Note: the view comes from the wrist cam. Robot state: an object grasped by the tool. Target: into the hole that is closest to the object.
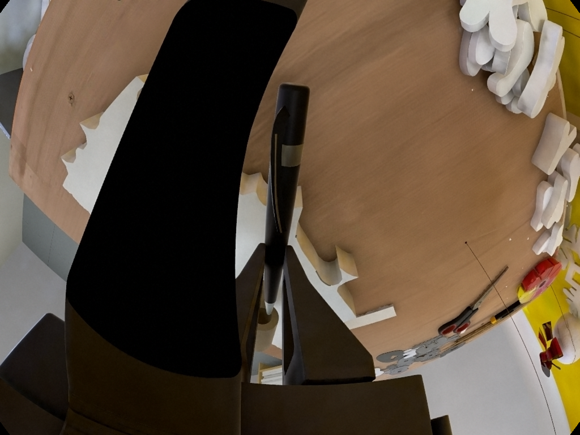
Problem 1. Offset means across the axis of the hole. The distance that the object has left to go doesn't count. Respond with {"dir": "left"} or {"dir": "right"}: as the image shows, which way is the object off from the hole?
{"dir": "right"}

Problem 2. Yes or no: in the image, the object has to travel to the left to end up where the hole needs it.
Yes

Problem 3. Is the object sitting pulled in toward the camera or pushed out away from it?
Pushed out away from the camera, 3 mm.

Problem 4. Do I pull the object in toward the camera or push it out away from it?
Pull it in toward the camera, 3 mm.

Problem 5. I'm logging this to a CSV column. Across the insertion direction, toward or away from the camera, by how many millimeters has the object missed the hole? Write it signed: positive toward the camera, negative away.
-3

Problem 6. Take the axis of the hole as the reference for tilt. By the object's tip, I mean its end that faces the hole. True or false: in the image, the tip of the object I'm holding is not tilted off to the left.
True

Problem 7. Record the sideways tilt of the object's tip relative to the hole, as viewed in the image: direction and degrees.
Right, 3°
